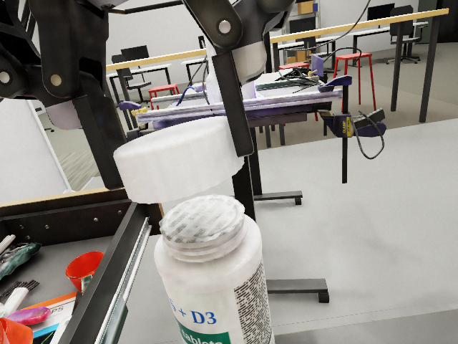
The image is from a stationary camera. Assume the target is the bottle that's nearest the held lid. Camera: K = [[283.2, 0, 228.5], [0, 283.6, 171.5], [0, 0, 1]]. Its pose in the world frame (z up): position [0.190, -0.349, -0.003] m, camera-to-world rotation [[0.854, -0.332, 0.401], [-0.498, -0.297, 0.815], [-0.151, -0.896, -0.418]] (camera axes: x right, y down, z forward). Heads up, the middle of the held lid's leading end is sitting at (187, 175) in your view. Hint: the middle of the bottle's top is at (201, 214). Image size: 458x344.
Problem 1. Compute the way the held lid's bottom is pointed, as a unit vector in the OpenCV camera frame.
[0.25, 0.92, 0.31]
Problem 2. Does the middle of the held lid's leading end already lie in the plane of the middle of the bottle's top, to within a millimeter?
No
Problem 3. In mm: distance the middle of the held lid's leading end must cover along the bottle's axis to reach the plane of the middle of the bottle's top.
21.9 mm
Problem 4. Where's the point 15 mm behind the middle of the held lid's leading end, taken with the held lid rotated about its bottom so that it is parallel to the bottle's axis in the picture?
(179, 142)
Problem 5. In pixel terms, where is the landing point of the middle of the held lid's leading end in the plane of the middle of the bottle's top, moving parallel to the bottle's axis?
(197, 217)
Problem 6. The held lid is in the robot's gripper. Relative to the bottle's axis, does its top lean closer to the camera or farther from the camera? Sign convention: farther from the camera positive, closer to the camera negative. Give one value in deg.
7
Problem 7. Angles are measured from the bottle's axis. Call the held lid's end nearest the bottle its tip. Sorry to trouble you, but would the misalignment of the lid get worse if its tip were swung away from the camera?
No
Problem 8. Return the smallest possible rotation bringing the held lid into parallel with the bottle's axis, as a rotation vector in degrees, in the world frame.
[8, 2, 0]
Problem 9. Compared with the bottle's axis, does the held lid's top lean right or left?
Left
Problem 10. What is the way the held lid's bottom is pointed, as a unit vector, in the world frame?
[0.04, -0.14, -0.99]
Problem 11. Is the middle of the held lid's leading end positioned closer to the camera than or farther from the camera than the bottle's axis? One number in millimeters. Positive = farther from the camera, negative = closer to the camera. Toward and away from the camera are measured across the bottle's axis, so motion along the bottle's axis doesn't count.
-1.4
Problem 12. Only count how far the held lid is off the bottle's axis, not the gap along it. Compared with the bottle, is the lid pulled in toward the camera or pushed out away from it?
Pulled in
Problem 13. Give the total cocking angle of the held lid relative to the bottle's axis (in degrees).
8 degrees
